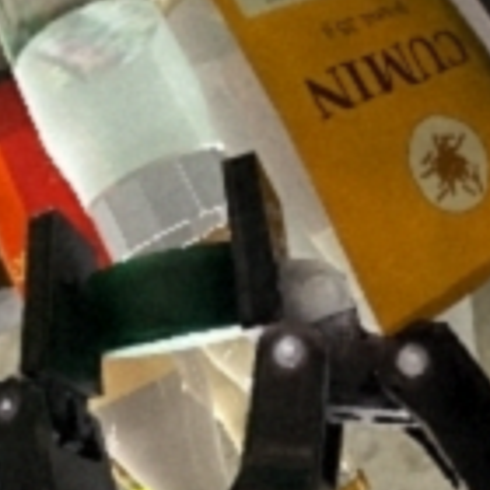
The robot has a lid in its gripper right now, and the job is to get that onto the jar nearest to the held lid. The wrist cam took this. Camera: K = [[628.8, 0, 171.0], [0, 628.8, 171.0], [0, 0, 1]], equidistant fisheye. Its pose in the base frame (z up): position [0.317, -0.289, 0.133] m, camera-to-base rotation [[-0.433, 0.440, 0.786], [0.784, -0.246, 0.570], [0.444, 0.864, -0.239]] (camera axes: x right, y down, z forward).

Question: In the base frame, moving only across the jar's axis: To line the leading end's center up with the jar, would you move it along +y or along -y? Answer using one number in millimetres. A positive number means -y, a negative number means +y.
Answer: -7.2
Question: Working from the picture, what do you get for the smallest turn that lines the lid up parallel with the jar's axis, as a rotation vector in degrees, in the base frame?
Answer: [-15, -3, 0]
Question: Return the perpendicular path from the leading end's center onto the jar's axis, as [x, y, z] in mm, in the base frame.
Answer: [2.4, 7.2, 0.0]
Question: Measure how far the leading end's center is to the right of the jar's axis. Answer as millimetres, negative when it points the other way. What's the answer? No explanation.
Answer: -4.7
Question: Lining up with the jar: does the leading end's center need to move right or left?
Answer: Right
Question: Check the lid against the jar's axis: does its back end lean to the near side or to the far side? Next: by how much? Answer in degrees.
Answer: 5.9° to the near side
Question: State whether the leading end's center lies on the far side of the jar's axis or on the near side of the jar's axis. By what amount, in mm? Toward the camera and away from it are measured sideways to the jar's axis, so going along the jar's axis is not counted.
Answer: Hard to tell from this view: somewhere between 13.0 mm to the near side and 12.0 mm to the far side. A closer look or another angle would help.
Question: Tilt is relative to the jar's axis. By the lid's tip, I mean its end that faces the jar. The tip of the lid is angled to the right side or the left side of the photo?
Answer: It is angled to the right side.
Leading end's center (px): (175, 266)
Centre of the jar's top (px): (183, 236)
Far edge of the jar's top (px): (186, 245)
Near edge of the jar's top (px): (178, 224)
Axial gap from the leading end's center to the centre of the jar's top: 6.2 mm
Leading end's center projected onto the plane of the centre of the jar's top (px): (163, 241)
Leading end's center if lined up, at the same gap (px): (195, 259)
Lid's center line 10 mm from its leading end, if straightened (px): (195, 305)
